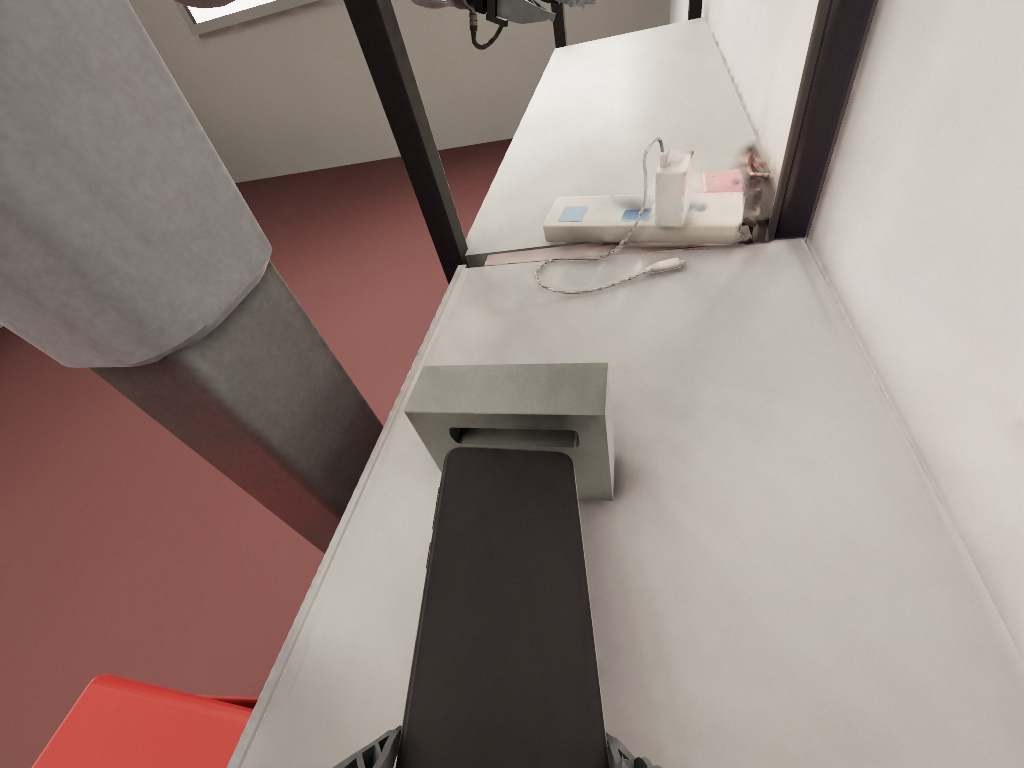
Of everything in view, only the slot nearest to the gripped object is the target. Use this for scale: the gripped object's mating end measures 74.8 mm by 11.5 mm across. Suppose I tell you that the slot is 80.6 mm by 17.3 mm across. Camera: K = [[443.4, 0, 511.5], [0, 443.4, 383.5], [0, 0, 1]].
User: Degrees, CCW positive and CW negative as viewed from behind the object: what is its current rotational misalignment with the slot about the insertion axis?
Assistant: -15°
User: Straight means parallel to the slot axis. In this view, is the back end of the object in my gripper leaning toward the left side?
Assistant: No
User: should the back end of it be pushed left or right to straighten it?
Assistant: left
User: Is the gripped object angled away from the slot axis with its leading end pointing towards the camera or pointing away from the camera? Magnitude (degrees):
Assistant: Away, 8°
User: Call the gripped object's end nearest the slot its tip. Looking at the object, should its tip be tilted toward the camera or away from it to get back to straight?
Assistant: toward
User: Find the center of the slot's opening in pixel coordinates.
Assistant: (512, 437)
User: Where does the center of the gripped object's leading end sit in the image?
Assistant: (508, 452)
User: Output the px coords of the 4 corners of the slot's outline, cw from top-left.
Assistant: (446, 427), (577, 430), (580, 447), (454, 443)
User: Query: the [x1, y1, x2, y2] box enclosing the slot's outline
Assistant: [446, 427, 580, 447]
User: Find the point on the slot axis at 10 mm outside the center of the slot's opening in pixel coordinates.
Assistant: (509, 451)
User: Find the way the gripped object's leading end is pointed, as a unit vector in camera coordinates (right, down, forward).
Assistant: [0.00, -0.67, 0.75]
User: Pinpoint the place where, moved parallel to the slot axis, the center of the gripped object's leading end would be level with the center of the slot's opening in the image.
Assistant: (512, 437)
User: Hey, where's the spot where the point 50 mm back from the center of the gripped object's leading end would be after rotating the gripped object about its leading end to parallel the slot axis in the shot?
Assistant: (490, 534)
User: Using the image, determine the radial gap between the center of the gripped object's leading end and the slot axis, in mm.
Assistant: 0.1 mm
